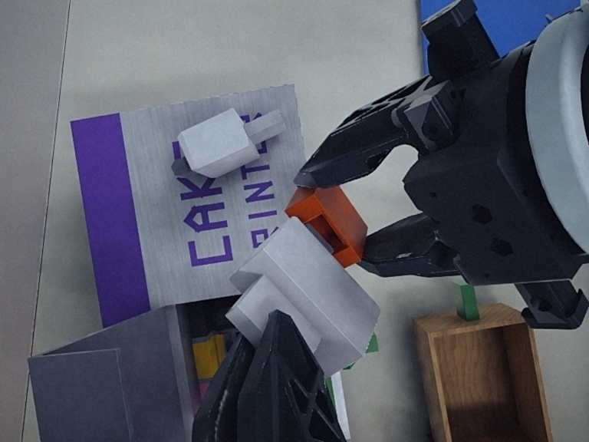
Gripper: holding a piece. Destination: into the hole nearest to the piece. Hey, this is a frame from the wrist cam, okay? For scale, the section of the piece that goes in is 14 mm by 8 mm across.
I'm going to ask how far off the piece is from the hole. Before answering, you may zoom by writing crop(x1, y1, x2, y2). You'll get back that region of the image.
crop(230, 180, 400, 350)
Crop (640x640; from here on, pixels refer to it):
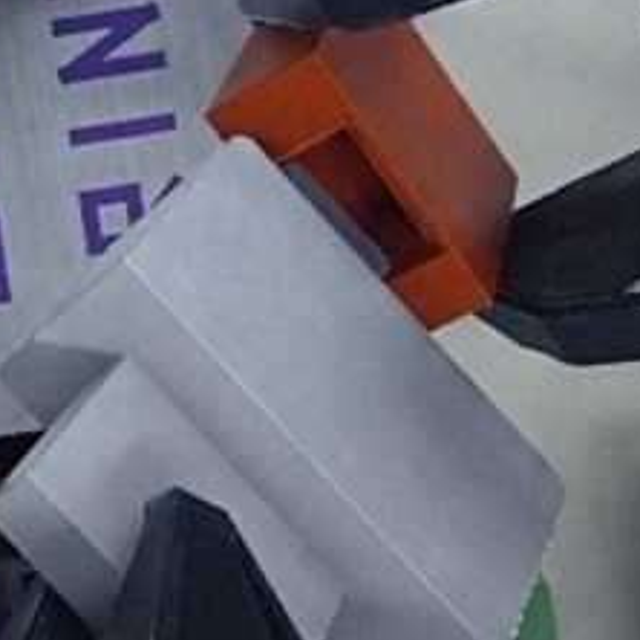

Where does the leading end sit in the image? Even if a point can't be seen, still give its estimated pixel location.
[324, 222]

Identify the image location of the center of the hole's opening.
[349, 208]

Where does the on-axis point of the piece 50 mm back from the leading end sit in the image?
[119, 495]

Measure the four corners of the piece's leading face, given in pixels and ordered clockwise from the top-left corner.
[260, 193], [303, 157], [389, 250], [345, 286]

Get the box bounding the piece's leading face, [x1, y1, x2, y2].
[260, 157, 389, 286]

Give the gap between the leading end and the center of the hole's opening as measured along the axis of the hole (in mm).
3.9 mm

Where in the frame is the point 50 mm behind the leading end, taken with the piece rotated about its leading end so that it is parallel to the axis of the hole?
[198, 541]

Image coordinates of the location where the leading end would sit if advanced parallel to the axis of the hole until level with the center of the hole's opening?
[331, 203]

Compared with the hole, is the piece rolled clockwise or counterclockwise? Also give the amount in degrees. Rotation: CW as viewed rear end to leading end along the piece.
counterclockwise, 11°

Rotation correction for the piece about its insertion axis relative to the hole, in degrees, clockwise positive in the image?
+11

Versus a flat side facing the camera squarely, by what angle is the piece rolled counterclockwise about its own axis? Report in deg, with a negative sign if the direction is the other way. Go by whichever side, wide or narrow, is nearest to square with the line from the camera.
-12

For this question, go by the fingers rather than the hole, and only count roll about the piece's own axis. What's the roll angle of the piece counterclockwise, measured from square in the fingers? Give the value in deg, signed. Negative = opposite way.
+6

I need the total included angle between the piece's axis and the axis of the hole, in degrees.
8°
